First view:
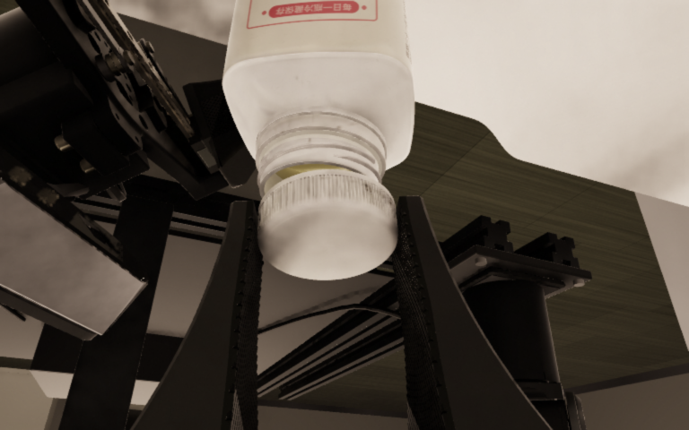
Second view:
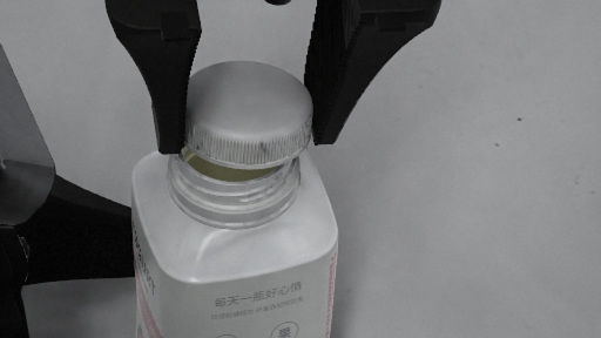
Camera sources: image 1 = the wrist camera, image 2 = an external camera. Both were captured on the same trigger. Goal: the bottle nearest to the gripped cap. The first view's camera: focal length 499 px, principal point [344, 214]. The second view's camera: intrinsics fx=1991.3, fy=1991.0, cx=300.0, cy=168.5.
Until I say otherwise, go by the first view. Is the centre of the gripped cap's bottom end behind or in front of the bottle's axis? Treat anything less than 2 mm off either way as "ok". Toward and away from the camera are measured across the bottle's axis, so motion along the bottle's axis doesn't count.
ok
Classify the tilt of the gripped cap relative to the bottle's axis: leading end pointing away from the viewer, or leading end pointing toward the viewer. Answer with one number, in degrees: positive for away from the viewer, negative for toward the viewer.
8
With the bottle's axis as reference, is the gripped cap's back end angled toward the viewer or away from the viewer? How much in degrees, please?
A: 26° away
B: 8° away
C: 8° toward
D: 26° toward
C
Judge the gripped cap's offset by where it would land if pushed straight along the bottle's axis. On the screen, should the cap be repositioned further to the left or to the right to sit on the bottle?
It should be repositioned further to the left.
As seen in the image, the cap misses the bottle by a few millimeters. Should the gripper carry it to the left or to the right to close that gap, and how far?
To the left, 2.7 mm
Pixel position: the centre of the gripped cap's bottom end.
[327, 214]
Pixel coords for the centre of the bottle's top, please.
[319, 195]
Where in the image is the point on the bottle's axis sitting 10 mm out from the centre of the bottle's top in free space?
[317, 225]
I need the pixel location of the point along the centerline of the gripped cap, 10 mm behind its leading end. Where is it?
[328, 243]
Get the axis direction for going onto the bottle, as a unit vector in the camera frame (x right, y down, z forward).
[0.03, -0.87, 0.49]
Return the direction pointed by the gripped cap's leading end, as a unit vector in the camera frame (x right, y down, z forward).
[-0.06, -0.80, 0.60]
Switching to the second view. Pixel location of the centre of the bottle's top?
[234, 141]
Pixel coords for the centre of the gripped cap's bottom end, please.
[243, 128]
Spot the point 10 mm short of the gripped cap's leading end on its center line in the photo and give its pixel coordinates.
[246, 100]
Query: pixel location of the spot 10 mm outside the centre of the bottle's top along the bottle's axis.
[234, 117]
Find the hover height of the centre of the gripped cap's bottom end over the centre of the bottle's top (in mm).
5.8 mm
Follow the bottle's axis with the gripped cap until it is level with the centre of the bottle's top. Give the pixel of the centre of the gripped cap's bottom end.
[243, 141]
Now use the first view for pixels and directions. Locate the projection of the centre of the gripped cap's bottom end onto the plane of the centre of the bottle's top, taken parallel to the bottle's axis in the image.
[328, 197]
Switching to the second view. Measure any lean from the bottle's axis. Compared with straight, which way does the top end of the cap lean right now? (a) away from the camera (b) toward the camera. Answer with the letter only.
a
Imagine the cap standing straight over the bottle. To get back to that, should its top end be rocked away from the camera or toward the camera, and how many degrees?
Toward the camera, 9 degrees.
